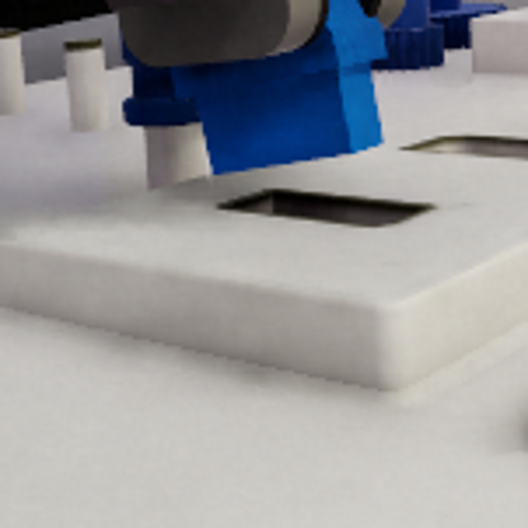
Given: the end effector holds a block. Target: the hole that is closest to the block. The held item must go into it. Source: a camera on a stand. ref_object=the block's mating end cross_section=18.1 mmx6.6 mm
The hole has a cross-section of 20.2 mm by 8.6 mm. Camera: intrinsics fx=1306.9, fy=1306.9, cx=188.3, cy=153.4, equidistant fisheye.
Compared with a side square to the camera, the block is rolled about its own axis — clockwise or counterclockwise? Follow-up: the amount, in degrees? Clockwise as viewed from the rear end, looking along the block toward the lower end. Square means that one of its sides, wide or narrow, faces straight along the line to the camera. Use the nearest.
Clockwise, 33.3°
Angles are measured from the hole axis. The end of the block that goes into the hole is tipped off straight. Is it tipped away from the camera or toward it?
toward
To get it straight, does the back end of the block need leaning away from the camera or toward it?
Toward the camera
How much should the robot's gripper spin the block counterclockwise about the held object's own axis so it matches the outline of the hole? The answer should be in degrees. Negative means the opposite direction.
-5.6
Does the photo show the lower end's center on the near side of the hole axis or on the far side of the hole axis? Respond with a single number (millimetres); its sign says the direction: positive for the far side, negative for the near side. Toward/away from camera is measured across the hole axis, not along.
1.3
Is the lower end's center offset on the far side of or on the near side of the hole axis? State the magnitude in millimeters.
Far side, 1.3 mm
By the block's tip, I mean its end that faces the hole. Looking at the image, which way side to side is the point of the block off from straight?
Right
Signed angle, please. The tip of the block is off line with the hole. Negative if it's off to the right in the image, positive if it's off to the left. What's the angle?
-8.1°
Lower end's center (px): (296, 160)
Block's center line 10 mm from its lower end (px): (278, 66)
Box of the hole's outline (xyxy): [222, 190, 427, 225]
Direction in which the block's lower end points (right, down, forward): [0.20, 0.98, 0.05]
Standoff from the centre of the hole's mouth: 4.8 mm
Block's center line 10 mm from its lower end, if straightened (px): (291, 65)
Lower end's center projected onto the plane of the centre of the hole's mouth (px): (299, 205)
